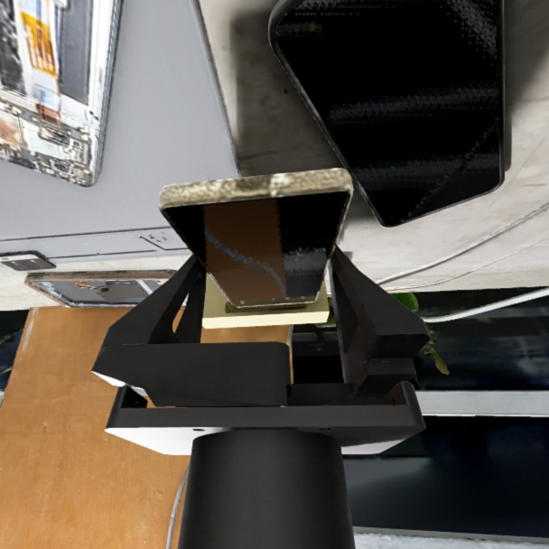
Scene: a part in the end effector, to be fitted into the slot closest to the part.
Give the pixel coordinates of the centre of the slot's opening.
[265, 305]
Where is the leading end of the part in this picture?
[274, 299]
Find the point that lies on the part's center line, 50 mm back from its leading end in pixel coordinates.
[271, 283]
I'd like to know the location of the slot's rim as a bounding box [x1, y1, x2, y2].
[224, 296, 307, 313]
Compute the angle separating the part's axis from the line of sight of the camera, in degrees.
15 deg
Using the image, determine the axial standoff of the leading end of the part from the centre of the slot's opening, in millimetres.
8.1 mm
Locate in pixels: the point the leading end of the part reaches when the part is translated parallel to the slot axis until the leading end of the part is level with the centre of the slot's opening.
[275, 303]
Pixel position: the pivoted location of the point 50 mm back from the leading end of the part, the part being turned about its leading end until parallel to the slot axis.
[270, 274]
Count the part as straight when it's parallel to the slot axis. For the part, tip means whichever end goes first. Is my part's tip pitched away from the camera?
Yes.
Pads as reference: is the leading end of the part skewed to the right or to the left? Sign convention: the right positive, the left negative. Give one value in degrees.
2
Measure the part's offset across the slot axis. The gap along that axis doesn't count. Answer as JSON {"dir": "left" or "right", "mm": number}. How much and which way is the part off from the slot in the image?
{"dir": "right", "mm": 9.3}
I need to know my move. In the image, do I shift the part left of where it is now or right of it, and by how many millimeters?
Left of it, 9.3 mm
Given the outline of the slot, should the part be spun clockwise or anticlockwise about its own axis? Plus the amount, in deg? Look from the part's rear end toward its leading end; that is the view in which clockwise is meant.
Clockwise, 1 deg
